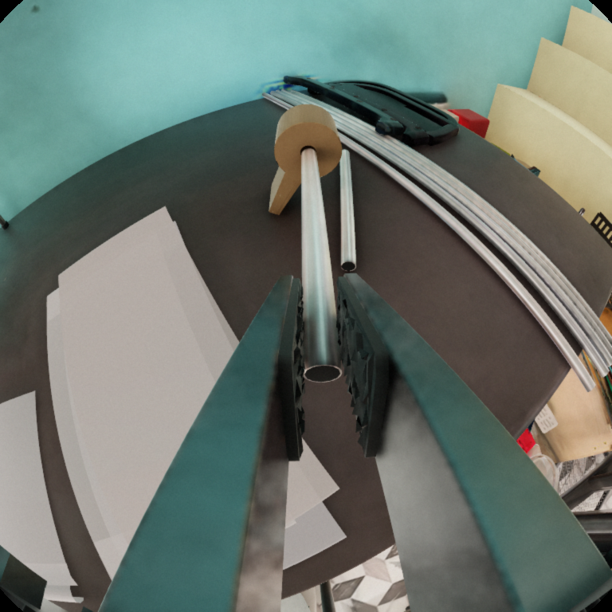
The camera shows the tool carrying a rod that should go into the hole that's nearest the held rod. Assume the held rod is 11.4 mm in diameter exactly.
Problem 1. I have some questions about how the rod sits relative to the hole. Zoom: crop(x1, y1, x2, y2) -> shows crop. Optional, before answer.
crop(250, 110, 350, 210)
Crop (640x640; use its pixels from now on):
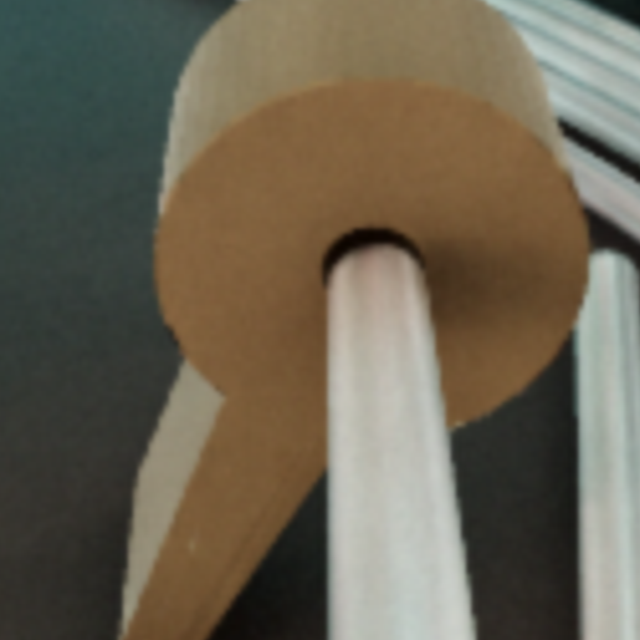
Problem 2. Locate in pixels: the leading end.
(377,288)
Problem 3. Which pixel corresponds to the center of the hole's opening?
(373,270)
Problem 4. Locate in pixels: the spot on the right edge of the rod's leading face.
(426,285)
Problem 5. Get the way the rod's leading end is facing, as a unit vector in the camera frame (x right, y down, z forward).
[-0.02, -0.76, 0.65]
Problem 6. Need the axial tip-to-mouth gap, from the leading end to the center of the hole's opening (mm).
4 mm
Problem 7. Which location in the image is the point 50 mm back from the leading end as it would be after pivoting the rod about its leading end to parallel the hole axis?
(395,525)
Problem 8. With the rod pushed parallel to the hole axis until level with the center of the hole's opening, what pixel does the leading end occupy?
(375,271)
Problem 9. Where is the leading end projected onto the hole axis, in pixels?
(374,287)
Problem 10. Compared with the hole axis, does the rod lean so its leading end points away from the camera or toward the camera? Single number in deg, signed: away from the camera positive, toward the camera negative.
+8.8
